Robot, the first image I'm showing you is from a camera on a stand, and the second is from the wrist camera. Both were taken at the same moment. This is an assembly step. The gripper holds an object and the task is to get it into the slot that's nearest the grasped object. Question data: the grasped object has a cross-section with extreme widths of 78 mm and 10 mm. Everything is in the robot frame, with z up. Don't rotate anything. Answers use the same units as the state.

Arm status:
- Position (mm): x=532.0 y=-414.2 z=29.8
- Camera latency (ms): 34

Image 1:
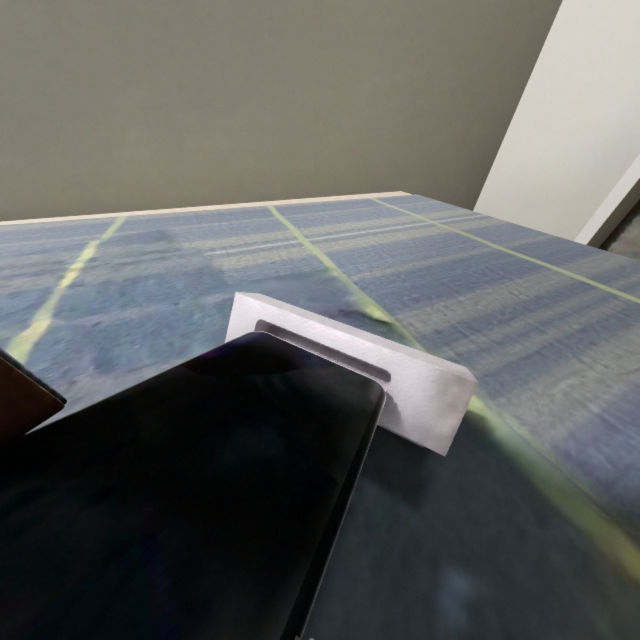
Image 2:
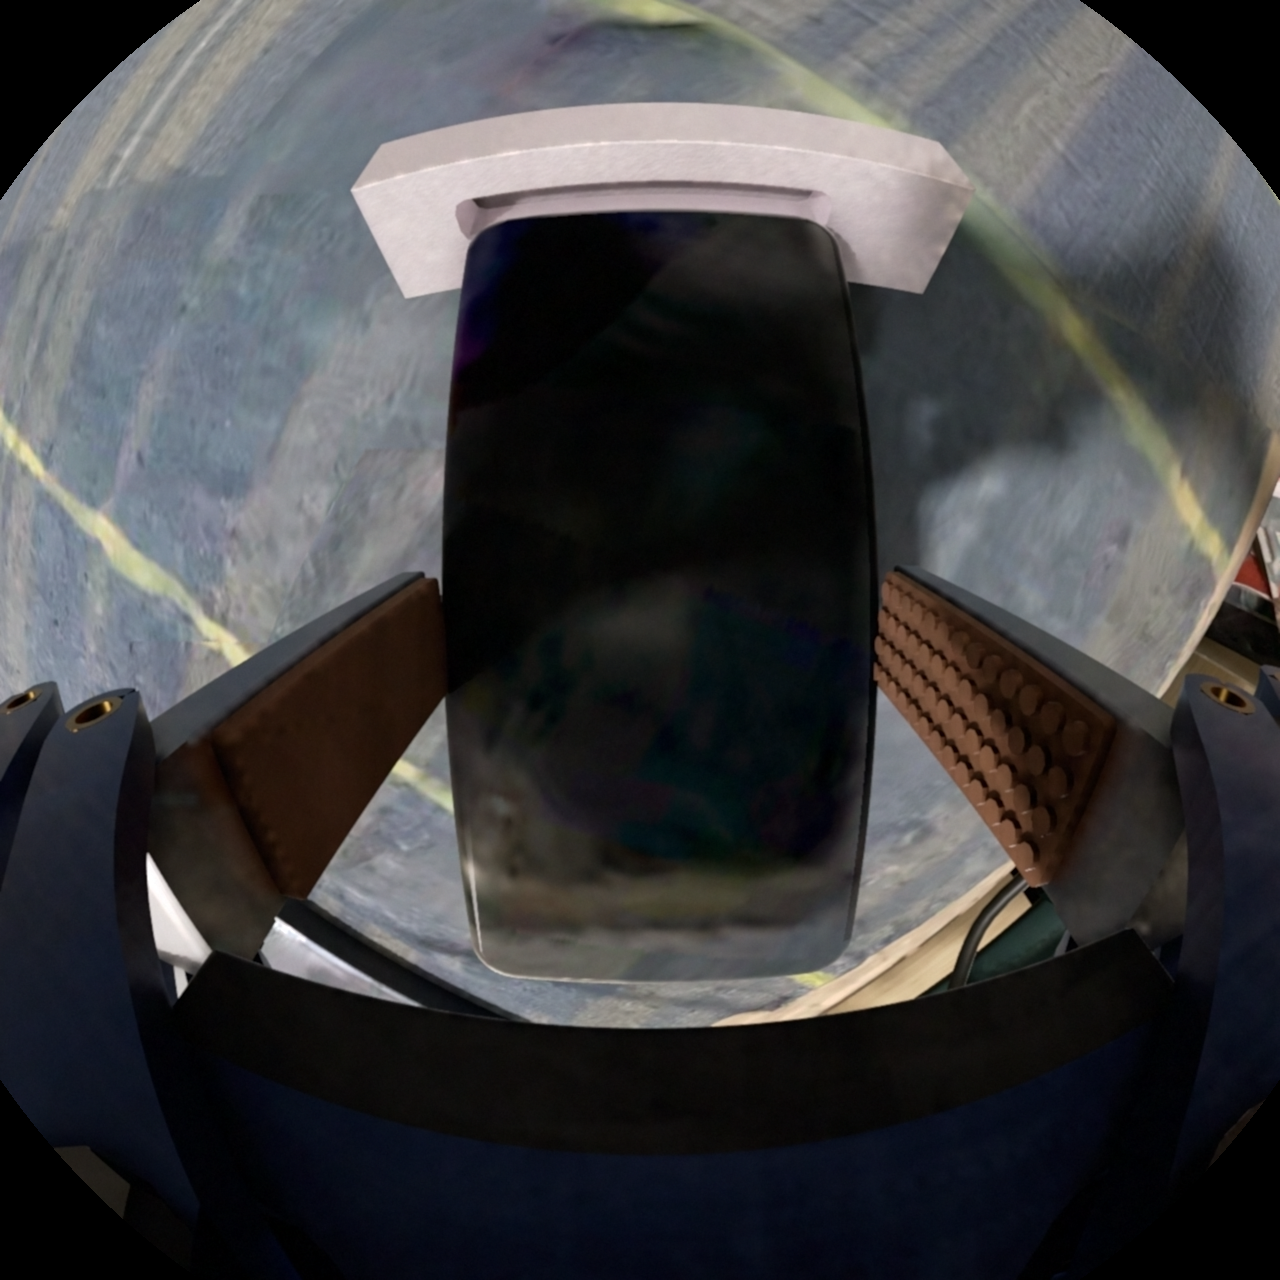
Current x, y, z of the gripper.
x=532.0 y=-414.2 z=29.8
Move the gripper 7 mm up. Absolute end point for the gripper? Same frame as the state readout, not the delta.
x=532.0 y=-414.2 z=36.8
